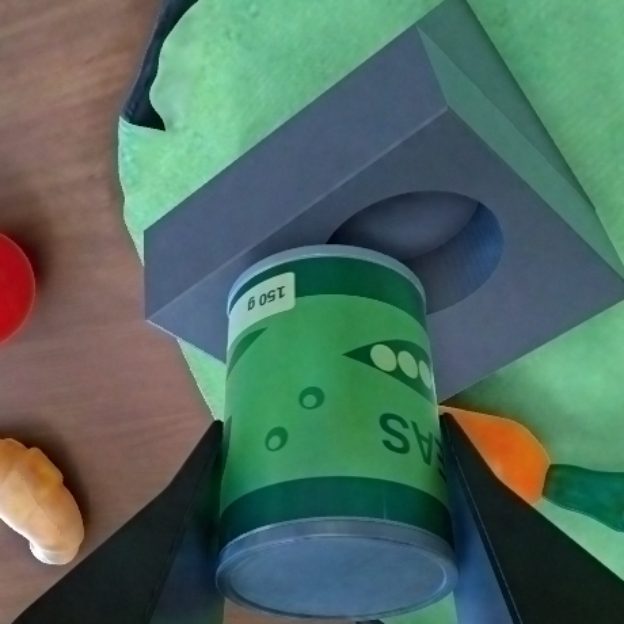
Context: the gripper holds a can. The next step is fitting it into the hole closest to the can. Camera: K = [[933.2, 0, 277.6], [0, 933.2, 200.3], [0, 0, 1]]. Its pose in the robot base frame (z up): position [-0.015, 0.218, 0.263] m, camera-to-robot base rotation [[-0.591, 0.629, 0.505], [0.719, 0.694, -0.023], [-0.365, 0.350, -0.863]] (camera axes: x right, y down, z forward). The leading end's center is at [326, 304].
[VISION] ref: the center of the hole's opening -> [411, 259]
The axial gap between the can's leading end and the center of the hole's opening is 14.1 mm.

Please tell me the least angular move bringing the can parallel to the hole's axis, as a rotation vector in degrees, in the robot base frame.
[-2, -7, 5]
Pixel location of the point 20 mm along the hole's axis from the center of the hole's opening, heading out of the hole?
[430, 325]
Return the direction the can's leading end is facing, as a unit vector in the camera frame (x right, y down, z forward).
[0.00, -0.75, 0.66]
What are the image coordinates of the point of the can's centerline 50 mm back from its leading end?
[334, 524]
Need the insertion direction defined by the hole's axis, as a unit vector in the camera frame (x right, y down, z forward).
[-0.11, -0.68, 0.72]
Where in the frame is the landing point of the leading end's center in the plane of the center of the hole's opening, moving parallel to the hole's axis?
[317, 258]
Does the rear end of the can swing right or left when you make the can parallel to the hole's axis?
right
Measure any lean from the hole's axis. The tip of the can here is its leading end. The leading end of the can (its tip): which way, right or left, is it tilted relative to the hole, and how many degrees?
Right, 8°
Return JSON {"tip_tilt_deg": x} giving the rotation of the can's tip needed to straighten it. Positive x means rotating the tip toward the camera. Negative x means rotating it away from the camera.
{"tip_tilt_deg": -4}
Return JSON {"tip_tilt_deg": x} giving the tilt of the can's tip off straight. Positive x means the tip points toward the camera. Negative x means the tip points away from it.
{"tip_tilt_deg": 4}
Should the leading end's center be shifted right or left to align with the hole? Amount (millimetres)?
right, 21.5 mm
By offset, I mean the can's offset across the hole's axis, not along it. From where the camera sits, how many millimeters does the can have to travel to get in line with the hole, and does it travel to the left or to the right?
21.5 mm, to the right
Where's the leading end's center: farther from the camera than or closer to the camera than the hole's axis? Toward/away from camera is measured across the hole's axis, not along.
closer
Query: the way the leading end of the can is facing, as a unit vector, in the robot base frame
[-0.14, -0.53, -0.83]
